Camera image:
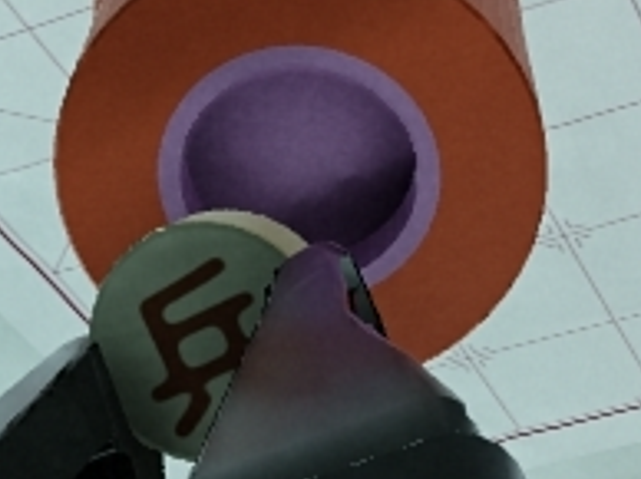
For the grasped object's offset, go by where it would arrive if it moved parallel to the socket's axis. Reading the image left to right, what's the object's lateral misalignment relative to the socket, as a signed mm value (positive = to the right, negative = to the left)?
-6 mm
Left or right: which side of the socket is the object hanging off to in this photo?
left
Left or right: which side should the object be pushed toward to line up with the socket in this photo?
right
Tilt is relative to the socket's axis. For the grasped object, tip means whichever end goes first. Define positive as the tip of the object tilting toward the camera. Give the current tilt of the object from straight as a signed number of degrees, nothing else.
-19.0
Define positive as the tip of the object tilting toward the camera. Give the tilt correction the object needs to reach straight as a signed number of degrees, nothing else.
19.0
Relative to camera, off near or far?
Far
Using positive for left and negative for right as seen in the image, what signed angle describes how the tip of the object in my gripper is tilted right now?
-9.8°
